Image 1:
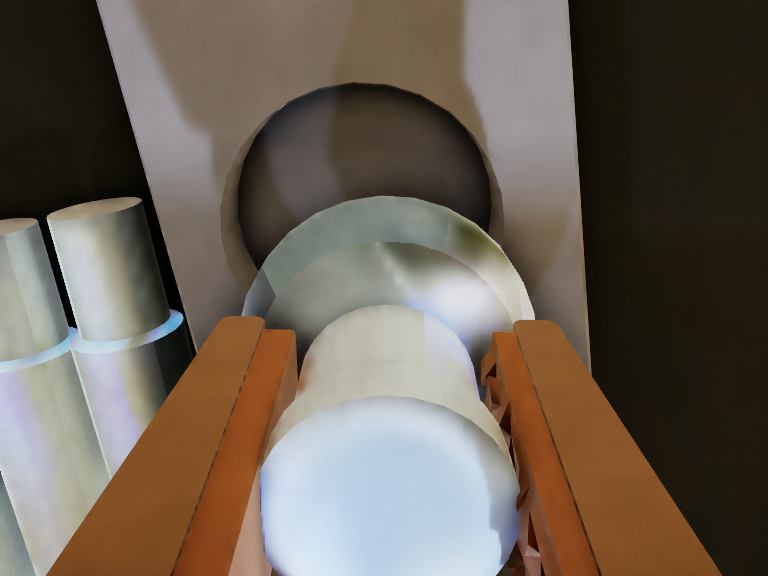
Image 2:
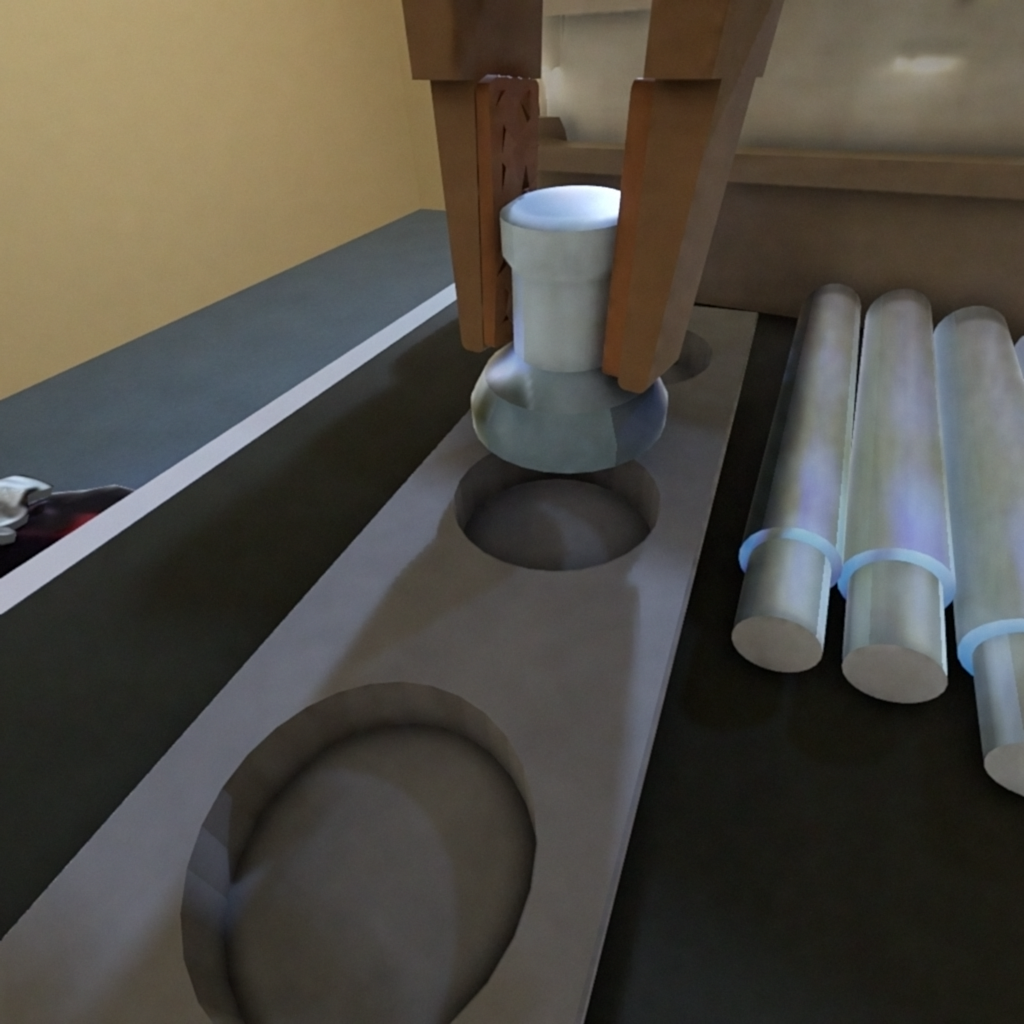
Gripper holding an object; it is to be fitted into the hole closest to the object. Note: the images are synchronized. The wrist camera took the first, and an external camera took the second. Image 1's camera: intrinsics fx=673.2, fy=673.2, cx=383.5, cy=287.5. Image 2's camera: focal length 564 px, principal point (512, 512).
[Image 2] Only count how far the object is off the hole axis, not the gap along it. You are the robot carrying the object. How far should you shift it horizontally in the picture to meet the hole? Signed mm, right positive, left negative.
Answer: -2.1 mm
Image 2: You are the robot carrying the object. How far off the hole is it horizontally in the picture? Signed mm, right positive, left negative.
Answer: +2.1 mm
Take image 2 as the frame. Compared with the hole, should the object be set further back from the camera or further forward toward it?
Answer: Further forward
